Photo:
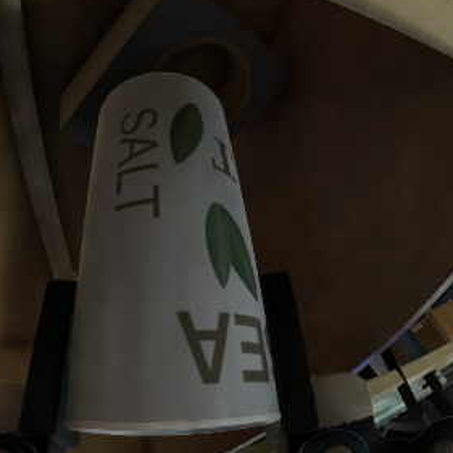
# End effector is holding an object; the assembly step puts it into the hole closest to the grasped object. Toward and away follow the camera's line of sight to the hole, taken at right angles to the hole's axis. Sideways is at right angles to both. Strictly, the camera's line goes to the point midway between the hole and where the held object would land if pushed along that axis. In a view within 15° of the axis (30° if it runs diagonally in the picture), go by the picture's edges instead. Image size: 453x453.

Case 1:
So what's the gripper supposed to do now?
Swing the object's rear end 14° to the right and 4° nearer to the camera, pivoting on its leading end. Move the object 17.3 mm to the right and 12.7 mm further from the camera. Then slide it straight in.

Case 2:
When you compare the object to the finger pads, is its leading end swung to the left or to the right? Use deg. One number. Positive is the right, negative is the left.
-1

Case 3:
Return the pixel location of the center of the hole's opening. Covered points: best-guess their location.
[200, 91]

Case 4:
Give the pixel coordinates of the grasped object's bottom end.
[161, 120]

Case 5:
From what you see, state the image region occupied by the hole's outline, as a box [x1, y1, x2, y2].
[149, 42, 247, 135]

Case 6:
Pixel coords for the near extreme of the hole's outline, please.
[178, 49]

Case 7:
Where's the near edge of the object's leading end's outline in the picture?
[131, 75]

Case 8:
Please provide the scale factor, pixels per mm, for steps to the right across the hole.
2.5

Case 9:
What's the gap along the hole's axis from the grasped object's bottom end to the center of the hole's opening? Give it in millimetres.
23.8 mm

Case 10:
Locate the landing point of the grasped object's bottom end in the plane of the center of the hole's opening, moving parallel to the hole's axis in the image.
[147, 88]
